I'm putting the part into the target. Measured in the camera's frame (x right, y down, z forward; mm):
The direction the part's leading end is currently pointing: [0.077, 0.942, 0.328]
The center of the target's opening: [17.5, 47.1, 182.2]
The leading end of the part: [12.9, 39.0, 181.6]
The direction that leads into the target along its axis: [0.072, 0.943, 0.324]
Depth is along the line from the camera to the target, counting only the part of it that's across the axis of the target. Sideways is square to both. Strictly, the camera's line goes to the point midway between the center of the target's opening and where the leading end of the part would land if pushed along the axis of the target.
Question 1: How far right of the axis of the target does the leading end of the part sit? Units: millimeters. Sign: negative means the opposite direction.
-4
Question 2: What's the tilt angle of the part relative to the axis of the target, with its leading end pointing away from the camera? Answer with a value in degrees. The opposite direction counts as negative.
0
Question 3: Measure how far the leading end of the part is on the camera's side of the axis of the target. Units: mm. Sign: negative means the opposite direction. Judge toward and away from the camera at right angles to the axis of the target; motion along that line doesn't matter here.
-2
